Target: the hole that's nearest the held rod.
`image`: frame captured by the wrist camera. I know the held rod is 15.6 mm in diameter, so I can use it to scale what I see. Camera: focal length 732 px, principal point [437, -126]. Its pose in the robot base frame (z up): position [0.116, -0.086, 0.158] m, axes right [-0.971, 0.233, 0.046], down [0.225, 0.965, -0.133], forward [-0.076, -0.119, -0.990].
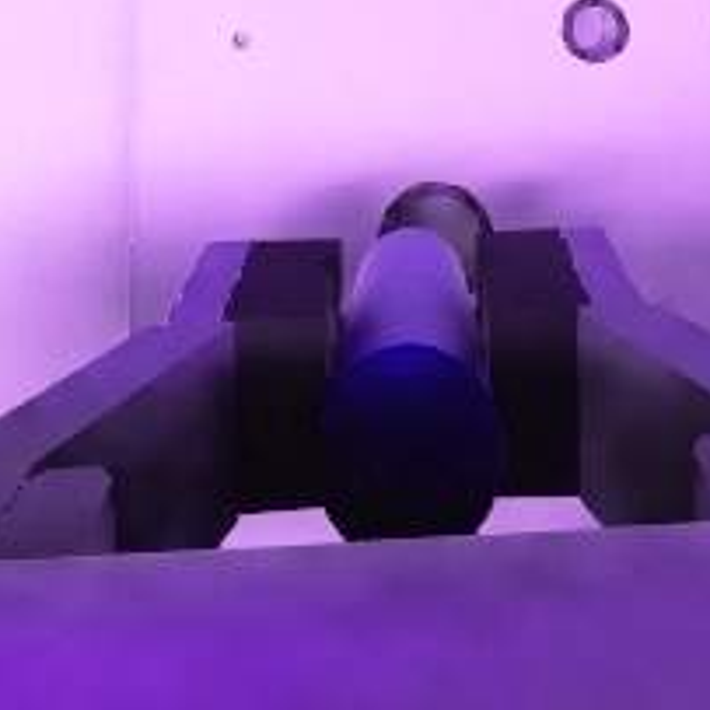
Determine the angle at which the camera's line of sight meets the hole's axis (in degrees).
19°
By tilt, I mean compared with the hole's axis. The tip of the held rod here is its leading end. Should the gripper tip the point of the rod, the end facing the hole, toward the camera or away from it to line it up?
Toward the camera
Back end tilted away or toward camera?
toward
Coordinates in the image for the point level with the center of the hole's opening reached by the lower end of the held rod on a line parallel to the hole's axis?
[409, 218]
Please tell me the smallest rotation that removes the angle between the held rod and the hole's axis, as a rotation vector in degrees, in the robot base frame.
[-7, 1, 0]
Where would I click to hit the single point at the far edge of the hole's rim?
[440, 293]
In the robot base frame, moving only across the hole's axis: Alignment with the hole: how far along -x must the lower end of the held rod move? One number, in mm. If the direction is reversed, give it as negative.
3.9
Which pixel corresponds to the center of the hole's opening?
[436, 244]
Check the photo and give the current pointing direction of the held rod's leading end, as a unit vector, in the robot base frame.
[0.02, 0.13, -0.99]
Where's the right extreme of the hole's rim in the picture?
[482, 239]
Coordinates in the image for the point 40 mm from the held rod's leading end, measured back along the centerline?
[409, 406]
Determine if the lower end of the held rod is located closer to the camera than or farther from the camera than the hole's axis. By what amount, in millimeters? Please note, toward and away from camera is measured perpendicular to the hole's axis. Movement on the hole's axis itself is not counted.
closer, 4.9 mm
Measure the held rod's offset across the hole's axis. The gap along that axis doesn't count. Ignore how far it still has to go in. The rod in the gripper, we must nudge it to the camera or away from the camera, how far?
Away from the camera, 4.9 mm.
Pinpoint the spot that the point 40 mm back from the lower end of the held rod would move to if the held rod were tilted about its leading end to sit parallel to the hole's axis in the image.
[415, 469]
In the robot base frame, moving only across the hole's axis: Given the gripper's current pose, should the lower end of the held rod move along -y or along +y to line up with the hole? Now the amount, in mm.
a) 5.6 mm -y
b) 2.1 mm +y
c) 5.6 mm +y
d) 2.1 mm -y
c
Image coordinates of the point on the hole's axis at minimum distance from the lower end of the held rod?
[445, 317]
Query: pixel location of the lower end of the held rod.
[410, 285]
